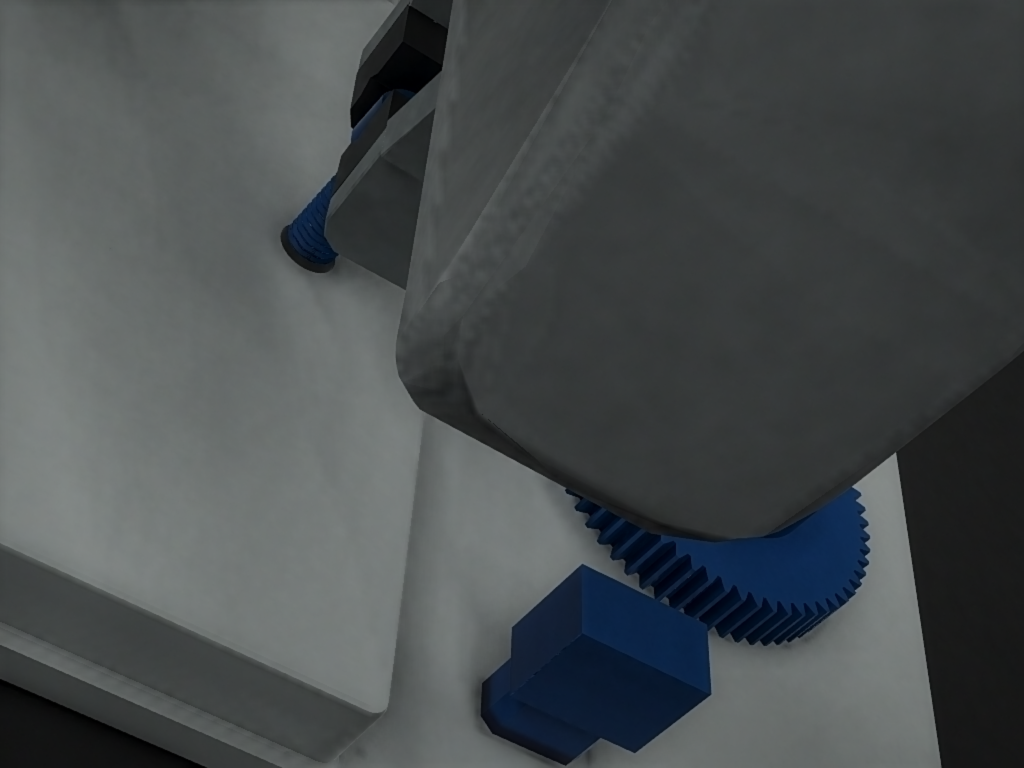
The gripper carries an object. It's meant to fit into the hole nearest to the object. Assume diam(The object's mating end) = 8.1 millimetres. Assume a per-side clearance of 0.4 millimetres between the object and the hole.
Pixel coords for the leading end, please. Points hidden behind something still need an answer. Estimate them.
[310, 243]

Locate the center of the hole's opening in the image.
[308, 248]

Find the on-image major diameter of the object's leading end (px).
56

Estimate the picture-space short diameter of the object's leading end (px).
34

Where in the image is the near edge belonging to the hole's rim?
[296, 262]

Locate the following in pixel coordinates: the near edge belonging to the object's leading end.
[299, 257]

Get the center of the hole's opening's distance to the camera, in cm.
27.9 cm

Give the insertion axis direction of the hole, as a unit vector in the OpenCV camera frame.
[-0.57, 0.59, 0.57]

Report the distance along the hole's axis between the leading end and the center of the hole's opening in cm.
0.09 cm

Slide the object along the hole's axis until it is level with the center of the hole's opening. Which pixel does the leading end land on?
[307, 247]

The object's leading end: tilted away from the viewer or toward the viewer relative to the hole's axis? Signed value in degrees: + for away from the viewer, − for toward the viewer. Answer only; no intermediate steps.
2

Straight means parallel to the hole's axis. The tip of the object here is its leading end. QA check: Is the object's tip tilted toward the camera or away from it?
The tip is tilted 2° away from the camera.

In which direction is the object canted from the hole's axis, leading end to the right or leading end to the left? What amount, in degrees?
3 deg left

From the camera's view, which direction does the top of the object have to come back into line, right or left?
Left
